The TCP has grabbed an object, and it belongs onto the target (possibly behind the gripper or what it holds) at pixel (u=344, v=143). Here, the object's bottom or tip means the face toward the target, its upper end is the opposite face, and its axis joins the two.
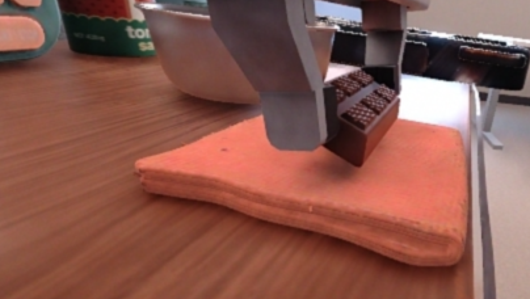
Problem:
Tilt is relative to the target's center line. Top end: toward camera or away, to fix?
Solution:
away
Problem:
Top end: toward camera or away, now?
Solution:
toward
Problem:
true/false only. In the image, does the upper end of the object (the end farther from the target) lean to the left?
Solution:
false
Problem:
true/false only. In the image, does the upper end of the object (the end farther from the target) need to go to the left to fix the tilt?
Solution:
true
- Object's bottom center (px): (348, 117)
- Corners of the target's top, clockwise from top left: (124, 166), (288, 99), (467, 130), (466, 239)
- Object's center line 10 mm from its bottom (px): (358, 97)
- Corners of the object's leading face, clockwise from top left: (271, 115), (341, 82), (397, 118), (359, 169)
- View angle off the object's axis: 67 degrees
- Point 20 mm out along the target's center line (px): (346, 97)
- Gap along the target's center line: 10.3 mm
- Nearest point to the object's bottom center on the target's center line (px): (345, 120)
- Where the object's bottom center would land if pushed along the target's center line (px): (346, 139)
